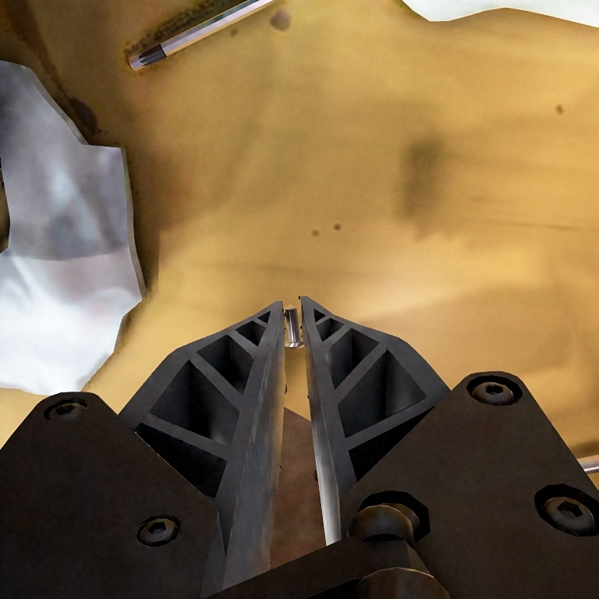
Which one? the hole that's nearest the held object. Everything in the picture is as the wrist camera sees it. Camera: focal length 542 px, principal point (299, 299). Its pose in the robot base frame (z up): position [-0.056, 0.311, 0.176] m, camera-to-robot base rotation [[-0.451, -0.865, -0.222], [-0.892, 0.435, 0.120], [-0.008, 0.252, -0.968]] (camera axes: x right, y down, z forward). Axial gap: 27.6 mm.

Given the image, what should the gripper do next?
Tilt the held object's back end 6° to the near side, pivoting on its leading end. Move the held object 0.0028 m right and 0.0098 m to the near side. Then push it straight in.

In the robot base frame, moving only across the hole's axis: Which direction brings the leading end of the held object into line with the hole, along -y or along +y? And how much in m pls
-y, 0.0031 m

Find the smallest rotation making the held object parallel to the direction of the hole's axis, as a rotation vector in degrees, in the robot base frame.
[-2, -6, -1]

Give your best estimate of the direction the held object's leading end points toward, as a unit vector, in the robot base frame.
[-0.94, 0.32, 0.10]

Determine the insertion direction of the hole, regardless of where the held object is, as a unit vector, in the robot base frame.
[-0.94, 0.33, 0.00]

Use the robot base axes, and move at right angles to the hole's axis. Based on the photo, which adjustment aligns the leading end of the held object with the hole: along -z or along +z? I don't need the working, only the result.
+z

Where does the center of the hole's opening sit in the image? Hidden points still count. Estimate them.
(325, 474)

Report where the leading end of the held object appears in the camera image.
(296, 348)

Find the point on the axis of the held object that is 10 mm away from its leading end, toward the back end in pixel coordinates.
(290, 305)

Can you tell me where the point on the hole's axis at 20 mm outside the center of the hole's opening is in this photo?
(315, 393)

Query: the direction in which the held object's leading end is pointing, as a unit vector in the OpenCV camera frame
[0.14, 0.98, 0.15]

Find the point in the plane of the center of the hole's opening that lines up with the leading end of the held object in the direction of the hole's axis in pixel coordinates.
(311, 453)

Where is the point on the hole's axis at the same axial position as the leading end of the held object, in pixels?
(310, 361)

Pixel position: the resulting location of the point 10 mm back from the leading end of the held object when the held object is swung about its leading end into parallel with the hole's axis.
(290, 306)
